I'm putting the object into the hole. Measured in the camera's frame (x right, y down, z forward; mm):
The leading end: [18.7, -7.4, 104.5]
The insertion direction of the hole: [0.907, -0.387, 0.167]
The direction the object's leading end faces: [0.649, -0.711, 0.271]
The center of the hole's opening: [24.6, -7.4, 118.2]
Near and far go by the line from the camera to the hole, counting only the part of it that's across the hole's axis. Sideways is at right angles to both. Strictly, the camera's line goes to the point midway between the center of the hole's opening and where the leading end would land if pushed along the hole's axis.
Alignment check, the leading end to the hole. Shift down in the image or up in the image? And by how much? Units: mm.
2 mm down

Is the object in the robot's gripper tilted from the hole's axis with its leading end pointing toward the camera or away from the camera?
Away

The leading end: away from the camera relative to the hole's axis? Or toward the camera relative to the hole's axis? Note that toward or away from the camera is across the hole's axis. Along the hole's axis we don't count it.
Toward

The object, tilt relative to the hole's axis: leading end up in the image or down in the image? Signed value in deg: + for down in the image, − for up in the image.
-24
